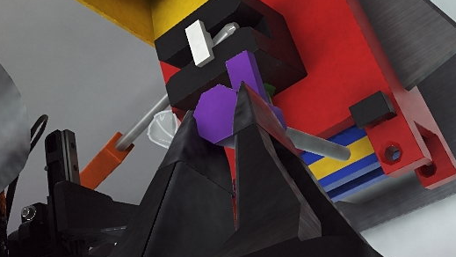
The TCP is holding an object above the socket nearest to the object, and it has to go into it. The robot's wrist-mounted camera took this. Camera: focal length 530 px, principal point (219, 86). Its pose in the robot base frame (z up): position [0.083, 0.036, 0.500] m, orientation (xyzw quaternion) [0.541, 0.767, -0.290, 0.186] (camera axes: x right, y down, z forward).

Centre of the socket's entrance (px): (390, 152)
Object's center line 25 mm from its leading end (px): (322, 147)
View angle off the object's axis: 23 degrees
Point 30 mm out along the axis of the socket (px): (366, 142)
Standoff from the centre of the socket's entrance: 43 mm
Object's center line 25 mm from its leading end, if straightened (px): (321, 146)
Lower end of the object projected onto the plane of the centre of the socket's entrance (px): (385, 168)
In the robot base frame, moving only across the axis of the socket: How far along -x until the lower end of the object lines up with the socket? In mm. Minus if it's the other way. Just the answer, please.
8
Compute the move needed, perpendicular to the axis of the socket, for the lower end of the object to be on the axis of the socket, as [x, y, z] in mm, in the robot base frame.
[-7.8, -0.1, 0.0]
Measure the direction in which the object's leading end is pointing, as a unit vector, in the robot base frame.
[-0.01, -0.03, -1.00]
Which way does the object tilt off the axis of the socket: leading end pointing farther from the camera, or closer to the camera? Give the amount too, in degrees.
2 degrees farther
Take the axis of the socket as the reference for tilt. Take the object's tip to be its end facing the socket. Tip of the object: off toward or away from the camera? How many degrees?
Away, 2°
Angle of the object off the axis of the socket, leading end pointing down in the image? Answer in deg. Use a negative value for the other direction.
-1
